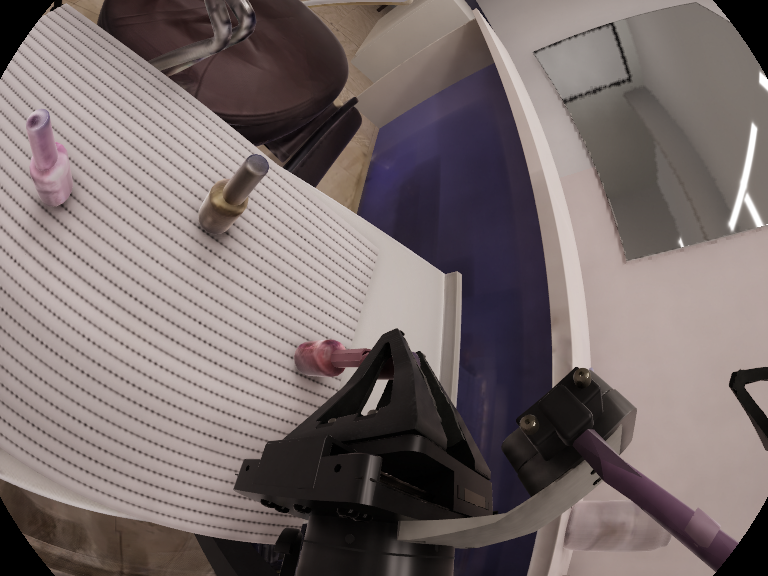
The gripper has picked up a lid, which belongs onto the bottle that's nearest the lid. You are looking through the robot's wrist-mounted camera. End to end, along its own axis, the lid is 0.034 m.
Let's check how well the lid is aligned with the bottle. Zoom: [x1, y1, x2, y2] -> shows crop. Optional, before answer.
[310, 320, 410, 420]
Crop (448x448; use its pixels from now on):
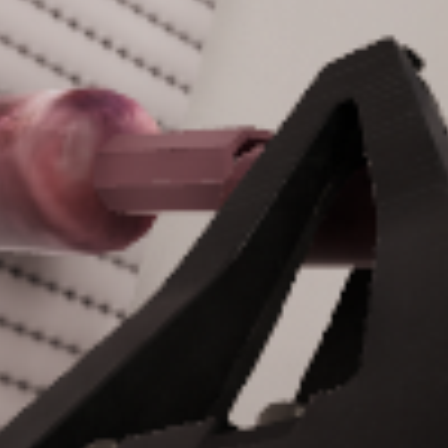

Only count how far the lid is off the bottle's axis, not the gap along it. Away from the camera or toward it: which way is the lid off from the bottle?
toward

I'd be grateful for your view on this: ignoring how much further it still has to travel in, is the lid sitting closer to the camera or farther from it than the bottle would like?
closer
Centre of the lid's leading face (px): [260, 207]
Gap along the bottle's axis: 4 mm
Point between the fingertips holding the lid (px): [414, 118]

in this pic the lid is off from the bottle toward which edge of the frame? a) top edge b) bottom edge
b

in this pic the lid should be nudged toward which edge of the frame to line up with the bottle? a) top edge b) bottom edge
a
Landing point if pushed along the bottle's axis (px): [238, 207]
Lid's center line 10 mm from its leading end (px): [315, 206]

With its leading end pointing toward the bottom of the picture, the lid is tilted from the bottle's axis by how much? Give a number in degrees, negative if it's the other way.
0.2
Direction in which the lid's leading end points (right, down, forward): [-0.73, 0.19, 0.66]
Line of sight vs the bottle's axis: 43.0°
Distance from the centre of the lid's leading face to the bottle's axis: 6 mm
